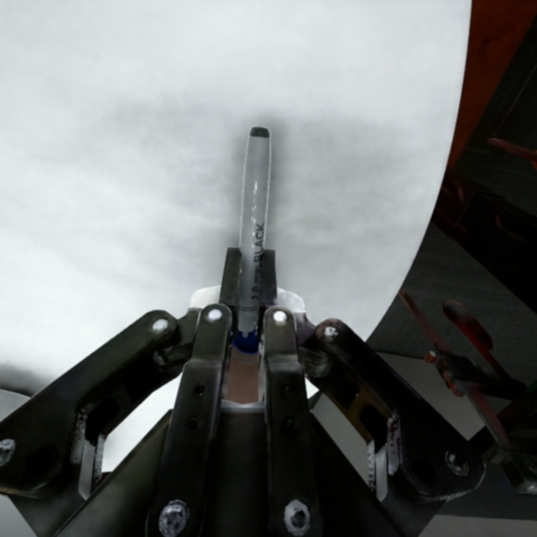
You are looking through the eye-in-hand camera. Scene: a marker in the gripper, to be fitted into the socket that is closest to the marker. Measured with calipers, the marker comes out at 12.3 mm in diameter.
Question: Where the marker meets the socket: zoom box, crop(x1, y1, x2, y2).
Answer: crop(180, 280, 300, 400)
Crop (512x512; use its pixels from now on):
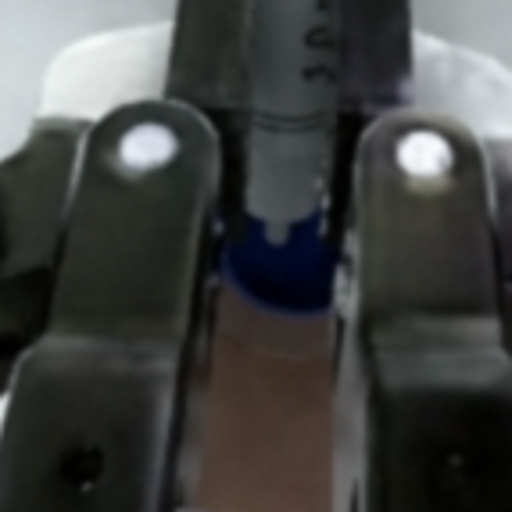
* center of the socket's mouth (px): [299, 253]
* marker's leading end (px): [277, 243]
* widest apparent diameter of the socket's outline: 142 px
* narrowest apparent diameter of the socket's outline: 108 px
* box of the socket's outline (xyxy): [228, 201, 370, 310]
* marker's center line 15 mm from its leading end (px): [284, 141]
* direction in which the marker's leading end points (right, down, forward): [-0.09, 0.91, 0.40]
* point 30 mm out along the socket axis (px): [319, 72]
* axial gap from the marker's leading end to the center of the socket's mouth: 1.9 mm
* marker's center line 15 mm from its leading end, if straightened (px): [285, 156]
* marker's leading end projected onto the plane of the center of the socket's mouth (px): [276, 253]
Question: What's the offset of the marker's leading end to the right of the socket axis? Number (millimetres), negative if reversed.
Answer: -3.0
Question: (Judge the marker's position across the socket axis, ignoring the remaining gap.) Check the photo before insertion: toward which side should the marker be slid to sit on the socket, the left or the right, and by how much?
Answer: The right, 3.0 mm
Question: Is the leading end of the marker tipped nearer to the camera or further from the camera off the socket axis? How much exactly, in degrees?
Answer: 10.8° nearer
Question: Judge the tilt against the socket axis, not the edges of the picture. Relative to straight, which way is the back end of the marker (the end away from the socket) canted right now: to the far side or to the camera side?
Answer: Far side
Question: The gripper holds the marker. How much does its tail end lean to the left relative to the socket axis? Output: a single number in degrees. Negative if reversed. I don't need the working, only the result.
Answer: 1.1
